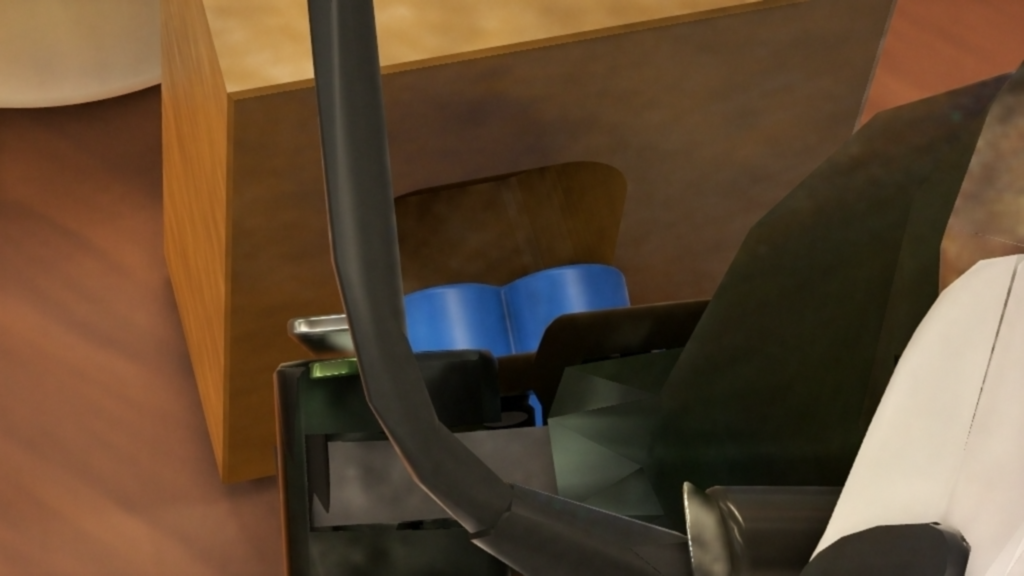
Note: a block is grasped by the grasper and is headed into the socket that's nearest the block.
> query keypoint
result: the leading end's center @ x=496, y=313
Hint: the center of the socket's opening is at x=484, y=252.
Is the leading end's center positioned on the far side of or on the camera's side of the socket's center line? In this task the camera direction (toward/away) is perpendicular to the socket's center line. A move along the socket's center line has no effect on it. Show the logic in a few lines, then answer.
Leading end at x=496, y=313, socket at x=484, y=252
Gap along the axis ≈ 9.2 mm
Pushed straight in, it lands at x=480, y=260
Its miss has a component of 5.8 px away from the camera
Scale that way ≈ 3.46 px/mm
Offset = 5.8 / 3.46 = 1.7 mm
Final answer: Far side
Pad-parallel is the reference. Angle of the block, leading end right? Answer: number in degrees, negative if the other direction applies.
-1
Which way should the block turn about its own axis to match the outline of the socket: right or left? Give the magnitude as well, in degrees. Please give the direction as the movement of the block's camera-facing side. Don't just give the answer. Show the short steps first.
Across its leading end, its midline runs from x=374, y=333 to x=618, y=294
Matched to the socket, that would run from x=374, y=330 to x=616, y=297
So it's rolled about 4° left
Final answer: 4° right
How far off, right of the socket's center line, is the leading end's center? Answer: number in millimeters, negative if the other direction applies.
-1.0
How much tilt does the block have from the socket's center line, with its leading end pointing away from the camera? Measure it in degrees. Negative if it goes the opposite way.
-11
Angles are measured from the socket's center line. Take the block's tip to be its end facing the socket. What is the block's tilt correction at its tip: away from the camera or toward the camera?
The tip needs 11° away from the camera.
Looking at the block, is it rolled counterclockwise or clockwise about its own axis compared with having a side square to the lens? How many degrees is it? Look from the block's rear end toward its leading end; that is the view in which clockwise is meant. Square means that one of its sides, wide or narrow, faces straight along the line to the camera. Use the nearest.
6° clockwise
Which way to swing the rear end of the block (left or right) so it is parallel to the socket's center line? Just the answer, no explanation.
Right
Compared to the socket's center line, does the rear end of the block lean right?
No
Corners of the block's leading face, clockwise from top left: x=376, y=294, x=629, y=253, x=607, y=331, x=372, y=370
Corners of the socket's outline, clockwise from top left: x=353, y=200, x=635, y=149, x=604, y=299, x=342, y=349
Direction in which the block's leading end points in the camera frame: [-0.18, -0.94, 0.30]
